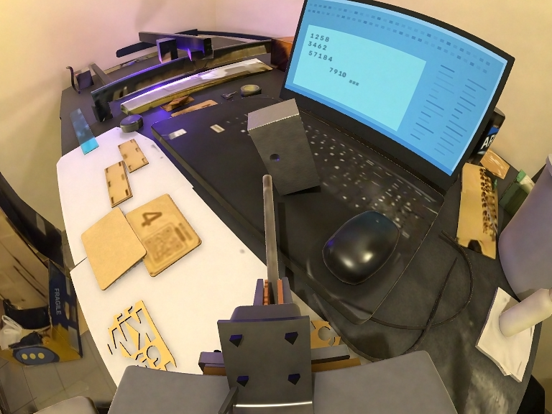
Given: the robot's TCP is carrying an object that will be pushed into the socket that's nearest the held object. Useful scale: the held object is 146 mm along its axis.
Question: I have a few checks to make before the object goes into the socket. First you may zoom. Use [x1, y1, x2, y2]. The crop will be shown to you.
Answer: [230, 120, 330, 220]
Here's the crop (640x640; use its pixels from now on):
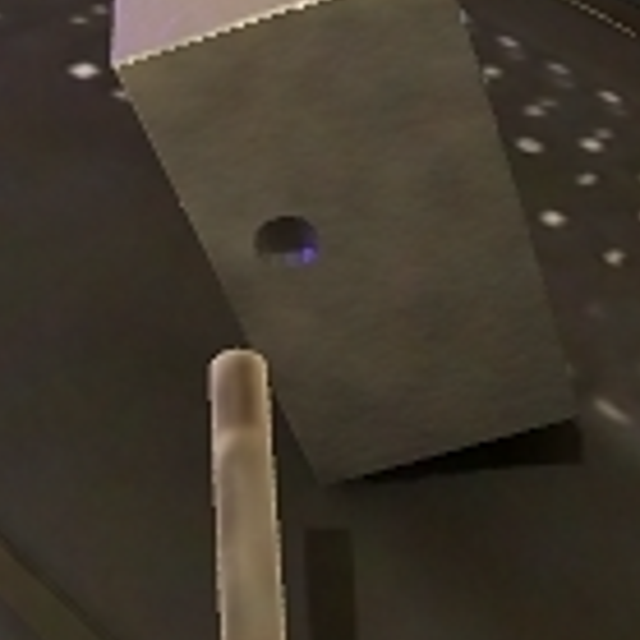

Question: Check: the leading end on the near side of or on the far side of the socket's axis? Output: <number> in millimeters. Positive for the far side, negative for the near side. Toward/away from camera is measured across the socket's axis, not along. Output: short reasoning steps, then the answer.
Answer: Leading end at [237, 367], socket at [286, 242]
Gap along the axis ≈ 31.0 mm
Pushed straight in, it lands at [229, 233]
Its miss has a component of 13.4 px to the near side
Scale that way ≈ 4.97 px/mm
Offset = 13.4 / 4.97 = 2.7 mm
Answer: -2.7

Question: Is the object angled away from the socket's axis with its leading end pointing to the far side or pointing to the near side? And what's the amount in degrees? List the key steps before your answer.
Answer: Leading end at [237, 367]
30 mm back along its center line: [247, 541]
If it were straight, that would be at [248, 525]
The difference has a component of 16.7 px to the far side
At about 5.05 px/mm, that's 16.7 / 5.05 = 3.3 mm
Its back end leans asin(3.3 / 30) = 6° that way, so its leading end points to the near side
Answer: 6 deg to the near side

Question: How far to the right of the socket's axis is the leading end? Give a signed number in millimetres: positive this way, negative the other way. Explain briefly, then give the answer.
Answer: Leading end at [237, 367], socket at [286, 242]
Gap along the axis ≈ 31.0 mm
Pushed straight in, it lands at [229, 233]
Its miss has a component of 55.8 px left
Scale that way ≈ 6.37 px/mm
Offset = 55.8 / 6.37 = 8.8 mm
Answer: -8.8

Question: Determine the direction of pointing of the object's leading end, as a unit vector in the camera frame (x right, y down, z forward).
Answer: [-0.06, -0.83, 0.55]

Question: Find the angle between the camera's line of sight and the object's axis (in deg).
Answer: 49
